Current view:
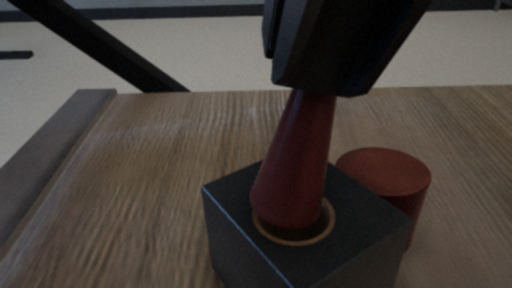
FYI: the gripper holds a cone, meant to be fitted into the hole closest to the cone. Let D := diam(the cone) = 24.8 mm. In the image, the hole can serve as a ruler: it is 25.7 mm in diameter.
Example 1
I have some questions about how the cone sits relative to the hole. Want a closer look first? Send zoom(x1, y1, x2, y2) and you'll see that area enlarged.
zoom(170, 48, 410, 288)
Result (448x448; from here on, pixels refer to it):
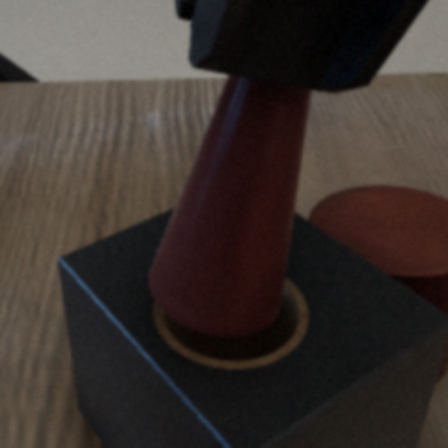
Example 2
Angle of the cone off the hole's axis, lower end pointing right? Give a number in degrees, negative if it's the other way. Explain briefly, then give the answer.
Lower end at (214, 288)
30 mm back along its center line: (252, 150)
If it were straight, that would be at (218, 150)
The difference has a component of 34.0 px right
At about 6.22 px/mm, that's 34.0 / 6.22 = 5.5 mm
Its back end leans asin(5.5 / 30) = 11° that way, so its lower end points left
Answer: -11
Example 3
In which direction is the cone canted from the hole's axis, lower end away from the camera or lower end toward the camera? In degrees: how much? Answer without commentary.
Toward, 2°
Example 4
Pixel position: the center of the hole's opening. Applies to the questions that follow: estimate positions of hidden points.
(230, 308)
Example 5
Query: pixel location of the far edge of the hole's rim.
(231, 264)
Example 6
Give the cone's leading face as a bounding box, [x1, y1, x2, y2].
[148, 246, 280, 338]
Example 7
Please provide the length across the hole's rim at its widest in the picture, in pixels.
137 px
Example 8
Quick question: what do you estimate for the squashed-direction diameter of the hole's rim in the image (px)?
96 px
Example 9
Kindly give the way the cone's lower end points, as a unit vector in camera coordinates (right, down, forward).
[-0.16, 0.83, 0.53]
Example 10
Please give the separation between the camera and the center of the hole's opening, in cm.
13.2 cm
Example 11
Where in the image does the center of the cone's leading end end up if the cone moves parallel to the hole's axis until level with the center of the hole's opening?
(214, 308)
